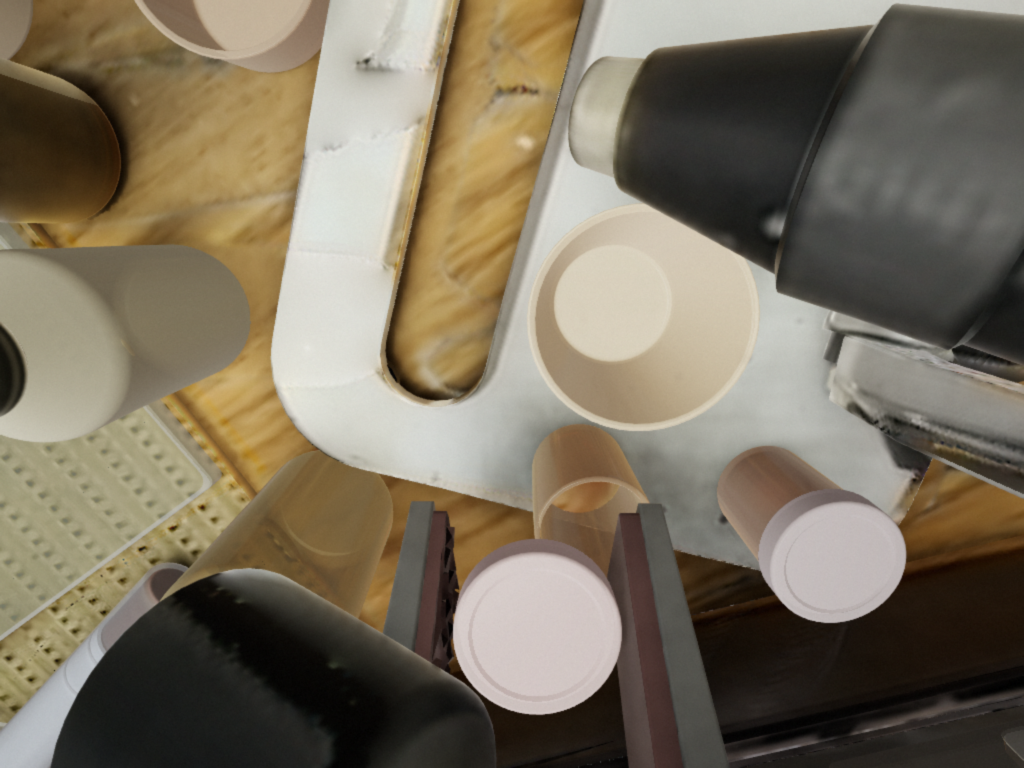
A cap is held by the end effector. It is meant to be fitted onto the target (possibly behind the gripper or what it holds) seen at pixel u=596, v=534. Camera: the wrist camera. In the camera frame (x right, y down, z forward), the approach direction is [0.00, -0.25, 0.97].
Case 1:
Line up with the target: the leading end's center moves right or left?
right

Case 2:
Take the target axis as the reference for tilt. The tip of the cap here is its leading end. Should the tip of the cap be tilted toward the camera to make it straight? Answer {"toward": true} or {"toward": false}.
{"toward": true}

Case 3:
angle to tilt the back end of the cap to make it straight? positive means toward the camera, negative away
-10.0°

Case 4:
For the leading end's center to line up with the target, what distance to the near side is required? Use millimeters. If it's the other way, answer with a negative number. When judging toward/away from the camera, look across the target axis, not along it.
1.7

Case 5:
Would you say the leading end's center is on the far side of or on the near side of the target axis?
far side

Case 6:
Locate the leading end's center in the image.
(536, 616)

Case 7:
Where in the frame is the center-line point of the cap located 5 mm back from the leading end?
(536, 633)

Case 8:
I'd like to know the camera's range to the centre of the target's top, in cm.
10.7 cm

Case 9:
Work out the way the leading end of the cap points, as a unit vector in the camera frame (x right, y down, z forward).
[0.02, -0.08, 1.00]

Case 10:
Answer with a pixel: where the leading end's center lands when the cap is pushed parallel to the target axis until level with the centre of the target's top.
(531, 553)
